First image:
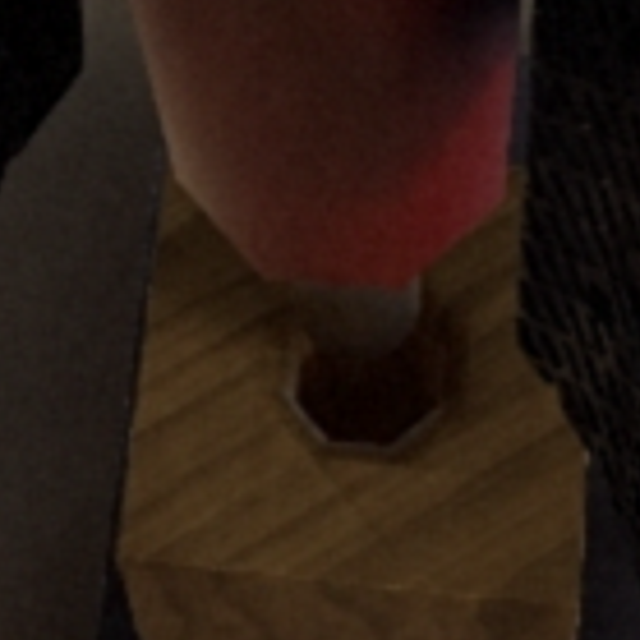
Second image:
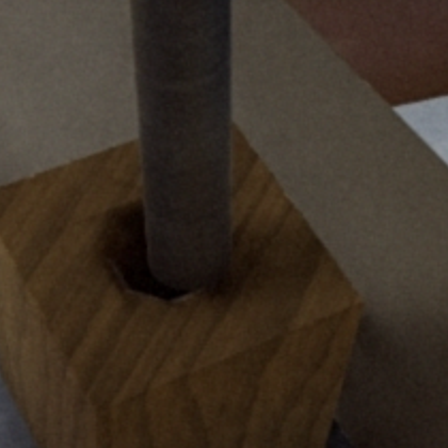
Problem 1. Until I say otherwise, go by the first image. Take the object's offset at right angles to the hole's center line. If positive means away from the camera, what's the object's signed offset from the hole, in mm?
+3.8 mm
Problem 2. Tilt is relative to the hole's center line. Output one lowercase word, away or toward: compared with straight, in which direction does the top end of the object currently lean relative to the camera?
toward
